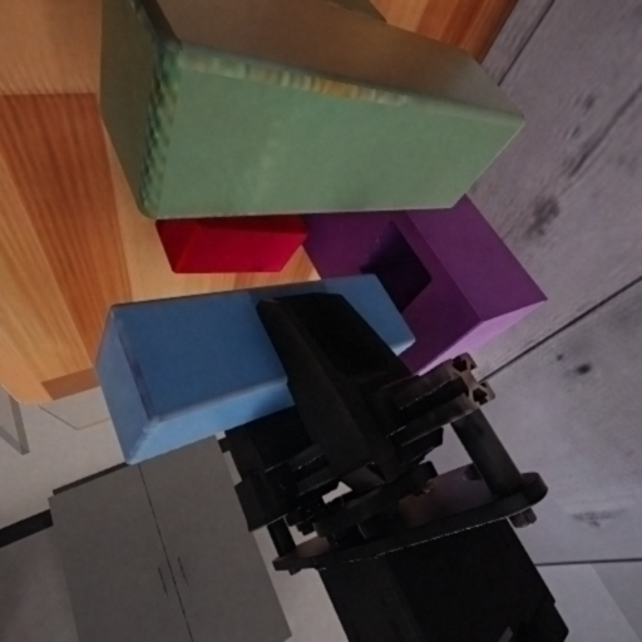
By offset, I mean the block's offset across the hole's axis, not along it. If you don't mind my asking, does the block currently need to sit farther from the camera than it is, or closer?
farther

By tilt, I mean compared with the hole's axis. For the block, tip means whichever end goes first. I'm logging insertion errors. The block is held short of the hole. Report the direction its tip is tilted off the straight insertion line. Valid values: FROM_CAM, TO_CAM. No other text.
FROM_CAM

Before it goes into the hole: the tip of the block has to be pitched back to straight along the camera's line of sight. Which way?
Toward the lens

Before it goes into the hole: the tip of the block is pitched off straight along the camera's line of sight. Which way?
Away from the lens

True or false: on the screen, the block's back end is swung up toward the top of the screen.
True

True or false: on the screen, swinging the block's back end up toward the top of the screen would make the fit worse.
True

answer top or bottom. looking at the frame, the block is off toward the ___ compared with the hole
bottom

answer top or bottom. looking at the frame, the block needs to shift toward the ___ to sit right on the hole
top

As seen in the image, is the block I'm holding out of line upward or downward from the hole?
downward
